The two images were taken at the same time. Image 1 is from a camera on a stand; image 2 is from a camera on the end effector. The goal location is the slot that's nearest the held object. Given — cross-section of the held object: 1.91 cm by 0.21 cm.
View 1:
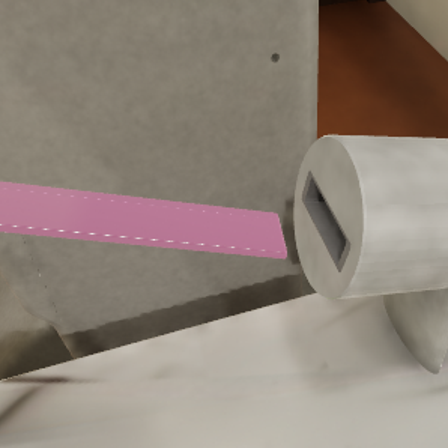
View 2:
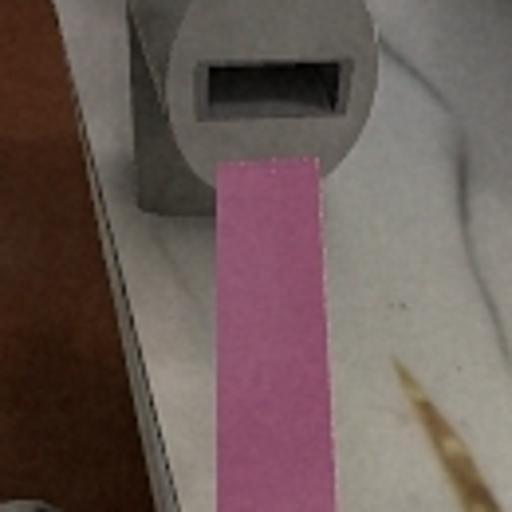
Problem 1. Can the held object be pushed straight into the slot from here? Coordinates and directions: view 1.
No. Tilt the held object's rear end 8° toward the bottom of the picture and 11° toward the viewer, pivoting on its leading end. Twist it 8° clockwise, as seen from its rear end. Shift the held object 3.4 mm toward the top of the picture and 7.0 mm toward the viewer. Then guide it straight in.
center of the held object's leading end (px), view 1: (282, 235)
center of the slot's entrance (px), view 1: (324, 220)
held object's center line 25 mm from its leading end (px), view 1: (185, 225)
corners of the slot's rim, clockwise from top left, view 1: (311, 176), (347, 241), (337, 265), (304, 201)
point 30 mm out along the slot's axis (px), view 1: (209, 224)
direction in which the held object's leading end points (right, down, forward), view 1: [0.97, 0.06, 0.24]
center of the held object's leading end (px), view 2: (267, 164)
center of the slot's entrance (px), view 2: (273, 89)
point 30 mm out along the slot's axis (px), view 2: (317, 200)
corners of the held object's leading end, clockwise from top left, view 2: (216, 161), (318, 156), (318, 168), (217, 172)
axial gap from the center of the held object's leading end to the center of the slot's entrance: 8.9 mm
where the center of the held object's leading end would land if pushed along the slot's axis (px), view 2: (256, 133)
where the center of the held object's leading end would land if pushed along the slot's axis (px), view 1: (313, 233)
